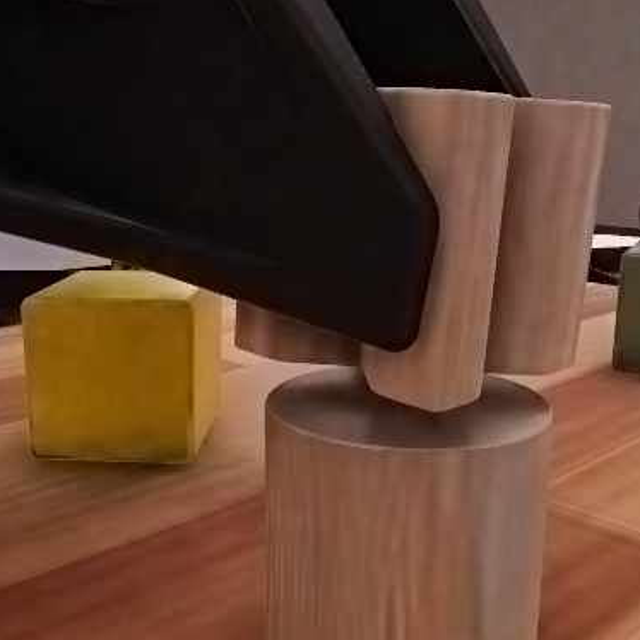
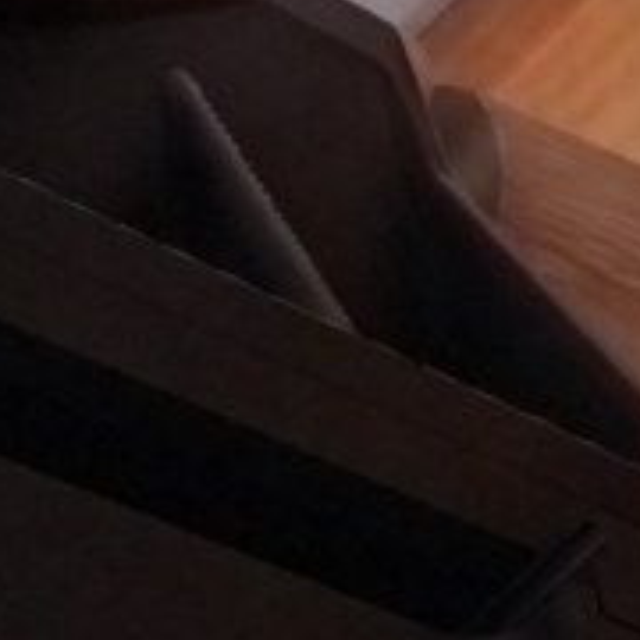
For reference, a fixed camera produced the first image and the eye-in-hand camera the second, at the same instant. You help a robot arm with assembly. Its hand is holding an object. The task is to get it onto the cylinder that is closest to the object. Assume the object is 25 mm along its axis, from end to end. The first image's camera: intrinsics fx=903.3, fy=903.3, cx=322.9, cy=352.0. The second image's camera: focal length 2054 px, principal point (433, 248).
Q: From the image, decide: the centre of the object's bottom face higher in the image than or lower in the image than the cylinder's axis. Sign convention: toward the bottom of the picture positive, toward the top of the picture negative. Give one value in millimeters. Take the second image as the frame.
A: 0.4
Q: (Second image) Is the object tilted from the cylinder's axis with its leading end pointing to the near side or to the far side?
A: Near side
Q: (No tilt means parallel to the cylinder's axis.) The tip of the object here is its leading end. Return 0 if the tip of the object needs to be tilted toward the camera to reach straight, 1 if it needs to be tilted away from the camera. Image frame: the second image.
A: 1
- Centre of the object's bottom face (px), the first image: (405, 356)
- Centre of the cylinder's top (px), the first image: (407, 398)
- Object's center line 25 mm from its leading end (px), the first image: (430, 92)
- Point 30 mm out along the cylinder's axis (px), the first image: (418, 83)
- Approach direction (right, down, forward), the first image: [-0.01, 0.97, 0.25]
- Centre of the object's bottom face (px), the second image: (365, 219)
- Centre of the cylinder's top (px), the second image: (402, 228)
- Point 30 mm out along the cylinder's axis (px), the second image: (120, 119)
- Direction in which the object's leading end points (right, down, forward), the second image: [0.79, 0.32, 0.52]
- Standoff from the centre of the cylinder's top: 4.2 mm
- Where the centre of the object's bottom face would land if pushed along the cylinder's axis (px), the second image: (402, 233)
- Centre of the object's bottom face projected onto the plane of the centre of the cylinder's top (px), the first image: (404, 397)
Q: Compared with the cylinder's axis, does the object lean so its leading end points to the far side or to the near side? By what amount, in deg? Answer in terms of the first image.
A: Far side, 1 degree
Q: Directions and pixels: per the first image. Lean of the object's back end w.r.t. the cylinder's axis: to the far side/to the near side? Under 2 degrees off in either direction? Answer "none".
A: none
